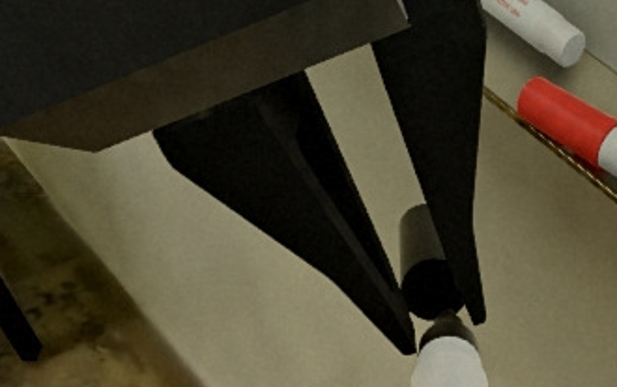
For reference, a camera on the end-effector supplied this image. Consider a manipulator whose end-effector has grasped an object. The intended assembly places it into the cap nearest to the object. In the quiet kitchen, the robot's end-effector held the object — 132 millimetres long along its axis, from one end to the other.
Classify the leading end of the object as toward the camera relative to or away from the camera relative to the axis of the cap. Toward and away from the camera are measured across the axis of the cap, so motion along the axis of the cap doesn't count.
Toward
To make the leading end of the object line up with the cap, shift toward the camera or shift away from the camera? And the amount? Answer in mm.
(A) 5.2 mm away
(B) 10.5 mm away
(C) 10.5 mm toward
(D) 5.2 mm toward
A
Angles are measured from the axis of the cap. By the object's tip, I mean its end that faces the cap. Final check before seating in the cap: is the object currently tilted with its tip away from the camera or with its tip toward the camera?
It is tilted with its tip 4° away from the camera.
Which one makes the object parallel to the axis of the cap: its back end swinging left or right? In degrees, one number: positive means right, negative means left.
+4
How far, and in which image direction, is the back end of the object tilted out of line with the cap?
4° to the left
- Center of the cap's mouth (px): [435, 290]
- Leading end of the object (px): [448, 312]
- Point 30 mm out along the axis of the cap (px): [443, 350]
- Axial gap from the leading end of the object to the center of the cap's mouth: 22.0 mm
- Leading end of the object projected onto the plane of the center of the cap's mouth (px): [441, 270]
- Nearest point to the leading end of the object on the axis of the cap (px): [441, 333]
